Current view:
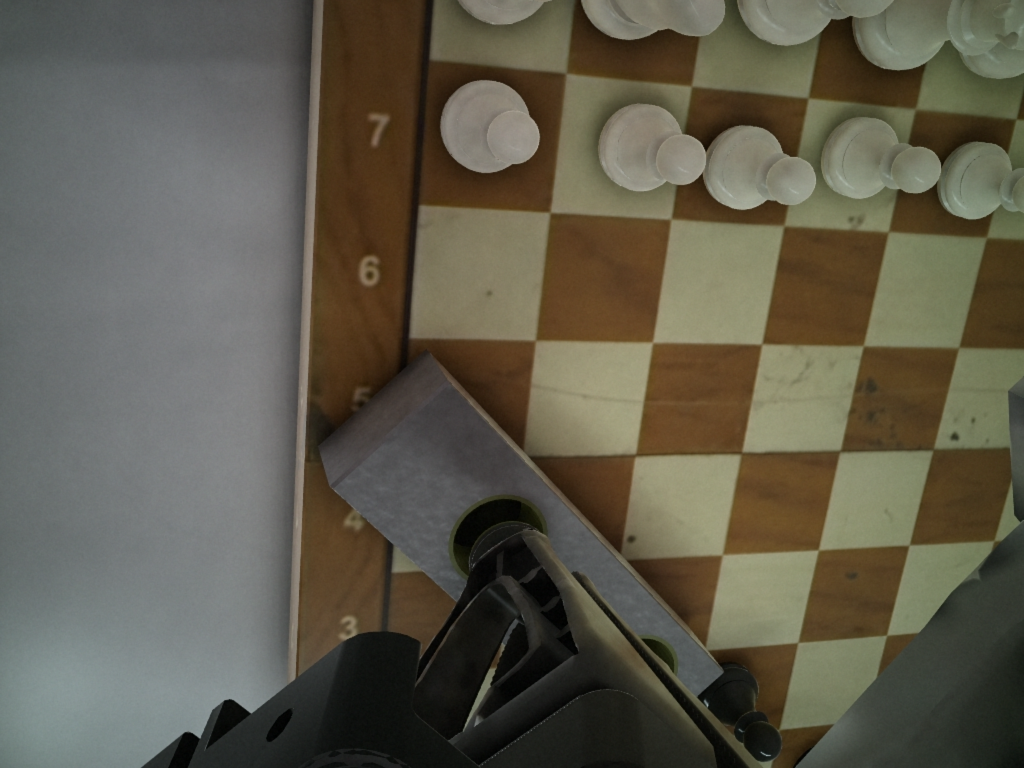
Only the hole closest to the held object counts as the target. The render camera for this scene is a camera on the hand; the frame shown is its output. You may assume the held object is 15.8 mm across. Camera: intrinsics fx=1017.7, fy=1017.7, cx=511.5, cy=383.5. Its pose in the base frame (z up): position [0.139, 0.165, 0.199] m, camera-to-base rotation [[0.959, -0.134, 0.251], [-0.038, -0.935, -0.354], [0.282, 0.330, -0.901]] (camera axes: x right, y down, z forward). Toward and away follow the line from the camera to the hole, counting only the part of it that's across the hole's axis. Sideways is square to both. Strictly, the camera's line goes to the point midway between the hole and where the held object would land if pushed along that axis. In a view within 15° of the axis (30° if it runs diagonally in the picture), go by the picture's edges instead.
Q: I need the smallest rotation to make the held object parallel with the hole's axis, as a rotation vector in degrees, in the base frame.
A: [10, 4, 0]
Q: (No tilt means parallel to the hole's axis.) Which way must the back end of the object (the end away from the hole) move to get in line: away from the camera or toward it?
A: Away from the camera
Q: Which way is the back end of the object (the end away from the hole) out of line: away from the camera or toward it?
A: Toward it
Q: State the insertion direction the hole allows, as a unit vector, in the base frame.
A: [0.00, 0.00, -1.00]
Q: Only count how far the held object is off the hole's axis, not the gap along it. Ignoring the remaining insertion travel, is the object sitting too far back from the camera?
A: Yes.
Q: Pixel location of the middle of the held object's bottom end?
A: [509, 560]
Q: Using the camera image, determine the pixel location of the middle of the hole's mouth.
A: [498, 541]
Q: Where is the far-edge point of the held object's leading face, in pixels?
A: [529, 594]
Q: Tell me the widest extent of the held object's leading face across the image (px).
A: 85 px
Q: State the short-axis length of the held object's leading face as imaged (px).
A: 78 px
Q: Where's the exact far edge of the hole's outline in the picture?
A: [518, 575]
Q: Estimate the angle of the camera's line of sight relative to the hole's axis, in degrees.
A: 32°
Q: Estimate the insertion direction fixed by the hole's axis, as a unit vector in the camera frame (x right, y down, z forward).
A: [-0.28, -0.33, 0.90]
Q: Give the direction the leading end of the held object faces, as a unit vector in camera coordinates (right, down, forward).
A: [-0.20, -0.18, 0.96]
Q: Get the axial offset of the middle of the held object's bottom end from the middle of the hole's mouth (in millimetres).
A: 3 mm
